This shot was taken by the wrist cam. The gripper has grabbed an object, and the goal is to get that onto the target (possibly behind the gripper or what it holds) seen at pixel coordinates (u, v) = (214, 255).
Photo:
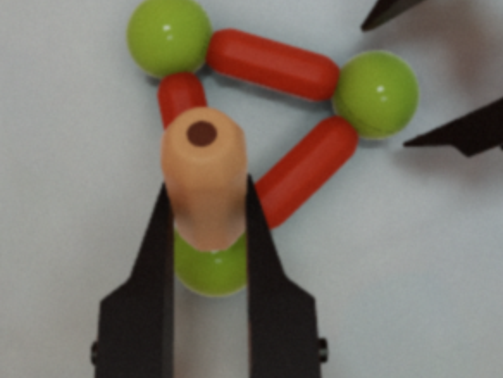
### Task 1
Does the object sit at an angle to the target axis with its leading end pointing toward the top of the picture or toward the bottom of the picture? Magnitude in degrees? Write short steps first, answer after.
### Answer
Leading end at x=215, y=258
50 mm back along its center line: x=207, y=192
If it were straight, that would be at x=210, y=280
The difference has a component of 86.6 px toward the top of the picture
At about 4.22 px/mm, that's 86.6 / 4.22 = 20.5 mm
Its back end leans asin(20.5 / 50) = 24° that way, so its leading end points toward the bottom of the picture
Answer: 24° down
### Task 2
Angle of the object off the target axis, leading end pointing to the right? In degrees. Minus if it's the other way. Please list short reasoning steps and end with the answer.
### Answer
Leading end at x=215, y=258
50 mm back along its center line: x=207, y=192
If it were straight, that would be at x=210, y=280
The difference has a component of 3.1 px to the left
At about 4.34 px/mm, that's 3.1 / 4.34 = 0.7 mm
Its back end leans asin(0.7 / 50) = 1° that way, so its leading end points to the right
Answer: +1
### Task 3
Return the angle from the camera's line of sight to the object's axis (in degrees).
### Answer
18
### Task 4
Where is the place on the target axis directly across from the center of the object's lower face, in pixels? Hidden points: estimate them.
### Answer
x=214, y=257
